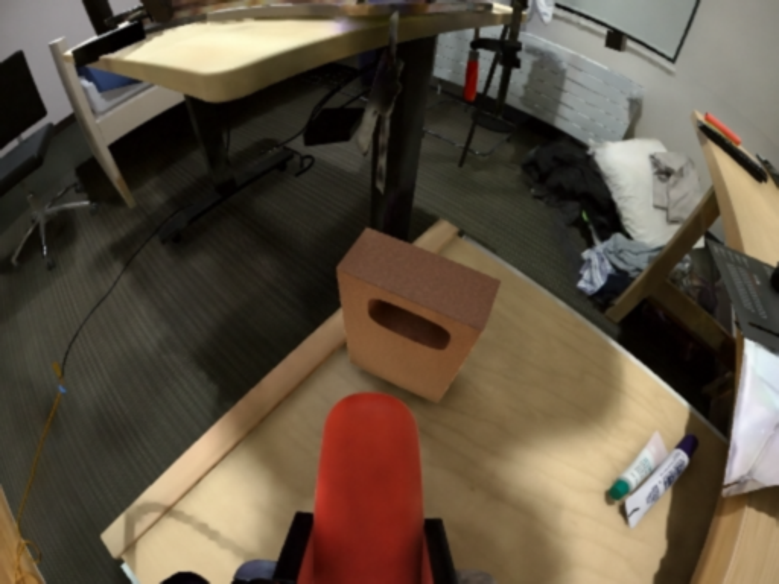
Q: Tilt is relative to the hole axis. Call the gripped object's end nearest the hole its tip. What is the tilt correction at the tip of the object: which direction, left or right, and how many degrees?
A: Right, 25.9°

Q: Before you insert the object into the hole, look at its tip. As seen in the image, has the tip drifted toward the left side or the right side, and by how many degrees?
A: The left side, 25.9 degrees

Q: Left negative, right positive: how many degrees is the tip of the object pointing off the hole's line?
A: -25.9°

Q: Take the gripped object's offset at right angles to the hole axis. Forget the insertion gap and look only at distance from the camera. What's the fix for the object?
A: Move it toward the camera.

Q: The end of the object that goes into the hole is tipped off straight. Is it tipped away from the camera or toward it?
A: toward

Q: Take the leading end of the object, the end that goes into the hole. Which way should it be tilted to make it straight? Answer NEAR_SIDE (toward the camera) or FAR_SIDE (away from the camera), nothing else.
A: FAR_SIDE
